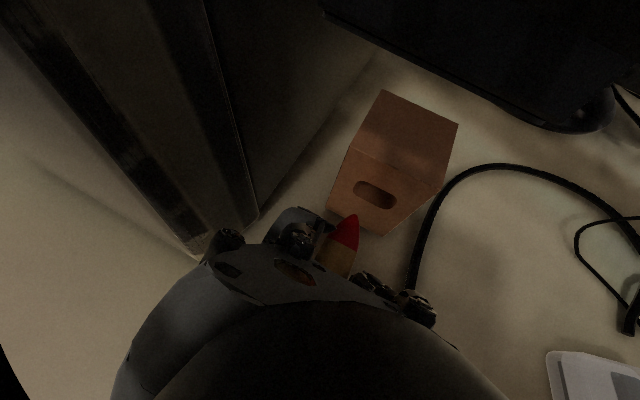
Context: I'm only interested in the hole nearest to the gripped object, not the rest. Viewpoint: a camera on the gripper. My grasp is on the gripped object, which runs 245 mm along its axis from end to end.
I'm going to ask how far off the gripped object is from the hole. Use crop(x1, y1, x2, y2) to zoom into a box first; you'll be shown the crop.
crop(300, 160, 440, 300)
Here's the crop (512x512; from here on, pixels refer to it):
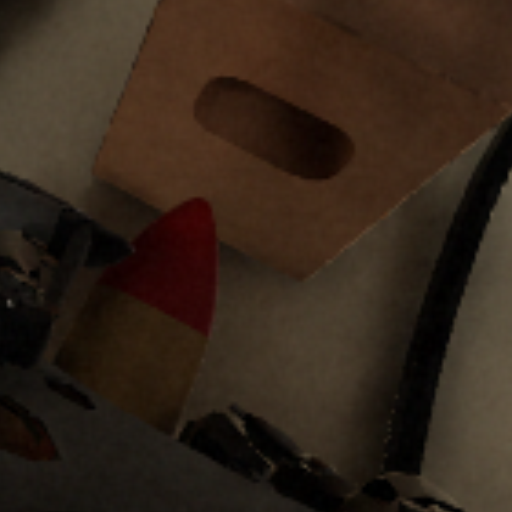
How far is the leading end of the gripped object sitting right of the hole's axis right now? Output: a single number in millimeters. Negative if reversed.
-6.3
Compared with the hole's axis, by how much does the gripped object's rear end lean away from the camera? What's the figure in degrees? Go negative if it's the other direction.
6
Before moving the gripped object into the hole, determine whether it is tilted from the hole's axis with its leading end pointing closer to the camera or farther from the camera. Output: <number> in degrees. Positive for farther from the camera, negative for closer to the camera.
-6
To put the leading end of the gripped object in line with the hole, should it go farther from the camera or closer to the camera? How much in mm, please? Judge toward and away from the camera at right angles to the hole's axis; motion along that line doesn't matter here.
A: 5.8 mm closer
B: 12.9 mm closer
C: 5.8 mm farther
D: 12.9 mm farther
B
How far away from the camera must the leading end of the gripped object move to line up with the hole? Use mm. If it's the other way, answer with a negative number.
-12.9
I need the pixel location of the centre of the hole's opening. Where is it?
(270, 130)
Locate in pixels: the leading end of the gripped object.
(202, 200)
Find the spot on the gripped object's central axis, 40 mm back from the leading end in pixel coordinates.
(113, 392)
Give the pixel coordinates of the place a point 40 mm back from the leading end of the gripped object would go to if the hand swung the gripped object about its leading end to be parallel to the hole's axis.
(115, 387)
